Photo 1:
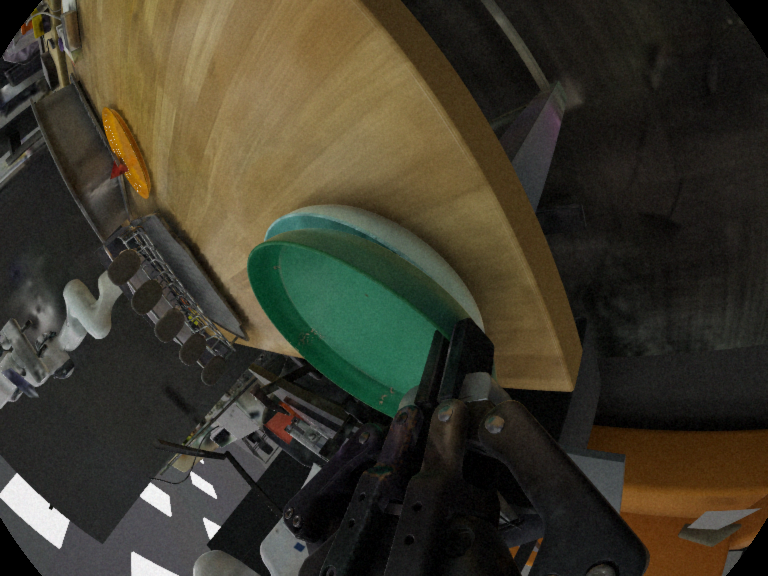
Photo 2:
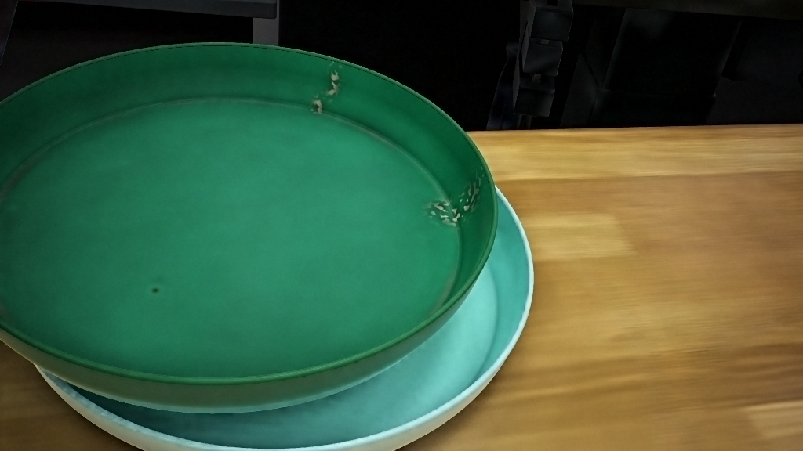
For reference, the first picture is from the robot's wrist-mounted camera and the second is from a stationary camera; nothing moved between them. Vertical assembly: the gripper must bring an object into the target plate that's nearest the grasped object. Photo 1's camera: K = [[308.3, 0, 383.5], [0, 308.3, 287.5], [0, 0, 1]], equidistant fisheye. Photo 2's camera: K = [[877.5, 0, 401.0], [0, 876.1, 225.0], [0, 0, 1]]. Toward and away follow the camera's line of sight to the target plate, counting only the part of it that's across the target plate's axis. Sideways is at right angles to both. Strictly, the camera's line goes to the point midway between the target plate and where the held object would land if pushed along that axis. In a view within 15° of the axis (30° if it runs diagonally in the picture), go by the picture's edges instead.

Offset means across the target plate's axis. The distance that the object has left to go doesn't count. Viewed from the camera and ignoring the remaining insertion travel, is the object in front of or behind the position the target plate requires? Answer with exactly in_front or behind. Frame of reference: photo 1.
in_front
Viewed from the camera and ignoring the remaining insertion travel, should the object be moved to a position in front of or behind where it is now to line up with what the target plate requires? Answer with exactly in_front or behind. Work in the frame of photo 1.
behind
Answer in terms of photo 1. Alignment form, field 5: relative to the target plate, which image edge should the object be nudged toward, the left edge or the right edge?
Left edge
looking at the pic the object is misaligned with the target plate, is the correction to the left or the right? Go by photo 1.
to the left
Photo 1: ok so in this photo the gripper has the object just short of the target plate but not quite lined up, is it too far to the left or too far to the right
too far to the right
